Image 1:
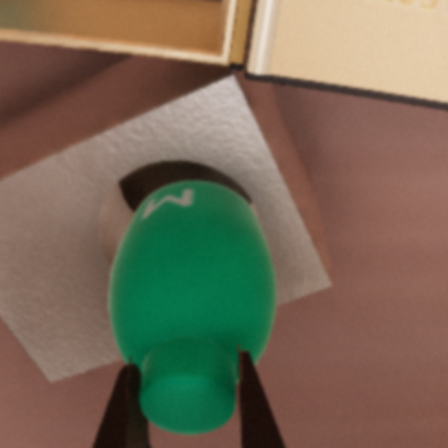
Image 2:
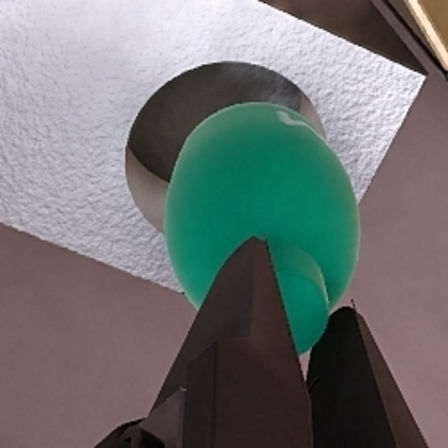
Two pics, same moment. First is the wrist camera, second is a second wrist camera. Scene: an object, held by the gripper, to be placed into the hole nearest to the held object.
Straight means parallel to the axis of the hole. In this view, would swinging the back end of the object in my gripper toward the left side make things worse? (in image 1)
No

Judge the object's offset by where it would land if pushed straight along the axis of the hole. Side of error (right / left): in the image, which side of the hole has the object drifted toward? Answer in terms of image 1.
Right

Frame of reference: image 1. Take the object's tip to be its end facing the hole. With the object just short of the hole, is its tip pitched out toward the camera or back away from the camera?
Out toward the camera

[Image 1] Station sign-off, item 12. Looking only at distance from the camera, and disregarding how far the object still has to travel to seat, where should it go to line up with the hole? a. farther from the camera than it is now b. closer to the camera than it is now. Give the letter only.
a
